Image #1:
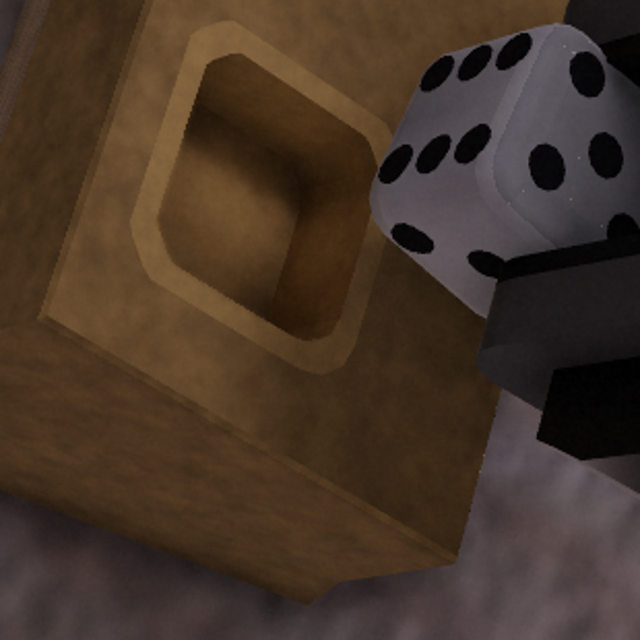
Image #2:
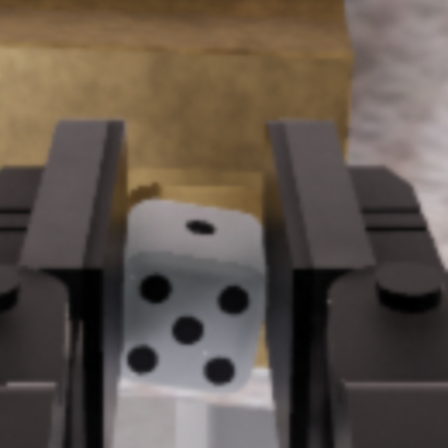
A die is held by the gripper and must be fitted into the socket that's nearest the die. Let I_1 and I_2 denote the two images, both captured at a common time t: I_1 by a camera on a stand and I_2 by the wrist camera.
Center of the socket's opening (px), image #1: (272, 198)
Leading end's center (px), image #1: (454, 193)
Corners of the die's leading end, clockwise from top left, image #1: (422, 49), (558, 172), (487, 337), (344, 215)
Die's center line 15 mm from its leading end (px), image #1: (603, 156)
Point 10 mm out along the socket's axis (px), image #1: (362, 171)
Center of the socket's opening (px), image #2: (194, 254)
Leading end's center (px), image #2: (188, 261)
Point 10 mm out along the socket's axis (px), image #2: (192, 293)
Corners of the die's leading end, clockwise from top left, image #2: (132, 189), (266, 210), (242, 332), (110, 312)
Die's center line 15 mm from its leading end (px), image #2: (187, 329)
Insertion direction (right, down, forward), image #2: [-0.03, -0.24, 0.97]
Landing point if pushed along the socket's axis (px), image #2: (192, 210)
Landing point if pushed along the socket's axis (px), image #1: (329, 227)
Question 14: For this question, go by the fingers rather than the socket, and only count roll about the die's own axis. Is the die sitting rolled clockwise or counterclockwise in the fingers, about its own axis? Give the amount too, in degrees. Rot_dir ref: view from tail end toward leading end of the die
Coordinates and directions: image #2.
Clockwise, 10°
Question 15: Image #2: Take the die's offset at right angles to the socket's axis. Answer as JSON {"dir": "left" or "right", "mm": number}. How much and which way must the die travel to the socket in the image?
{"dir": "right", "mm": 1}
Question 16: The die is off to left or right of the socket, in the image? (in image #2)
Left
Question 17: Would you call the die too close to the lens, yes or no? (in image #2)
Yes
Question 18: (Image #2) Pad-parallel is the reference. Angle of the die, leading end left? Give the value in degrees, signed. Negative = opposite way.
0
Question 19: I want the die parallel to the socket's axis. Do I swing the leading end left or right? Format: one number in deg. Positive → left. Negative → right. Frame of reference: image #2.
-2
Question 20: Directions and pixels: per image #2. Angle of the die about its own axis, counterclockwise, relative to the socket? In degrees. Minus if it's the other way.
-8
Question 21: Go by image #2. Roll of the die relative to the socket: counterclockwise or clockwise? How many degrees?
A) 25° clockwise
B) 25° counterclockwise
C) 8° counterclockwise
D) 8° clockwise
D
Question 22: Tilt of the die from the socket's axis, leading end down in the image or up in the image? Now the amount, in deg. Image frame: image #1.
Up, 1°
